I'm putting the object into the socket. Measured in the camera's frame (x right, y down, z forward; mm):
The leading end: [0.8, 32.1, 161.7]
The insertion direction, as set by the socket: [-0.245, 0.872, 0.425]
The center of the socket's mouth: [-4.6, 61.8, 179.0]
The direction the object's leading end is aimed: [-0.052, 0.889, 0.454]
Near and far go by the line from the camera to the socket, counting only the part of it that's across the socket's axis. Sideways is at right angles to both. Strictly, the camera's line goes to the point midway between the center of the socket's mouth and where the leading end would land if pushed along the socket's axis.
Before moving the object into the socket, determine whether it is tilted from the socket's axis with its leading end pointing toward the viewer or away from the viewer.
Away
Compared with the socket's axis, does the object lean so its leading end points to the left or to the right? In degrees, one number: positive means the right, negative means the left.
11
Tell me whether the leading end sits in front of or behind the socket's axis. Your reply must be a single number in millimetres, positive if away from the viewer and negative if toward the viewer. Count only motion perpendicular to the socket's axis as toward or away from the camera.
-3.0
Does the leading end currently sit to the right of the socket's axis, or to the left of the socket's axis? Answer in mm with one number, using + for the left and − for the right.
2.6
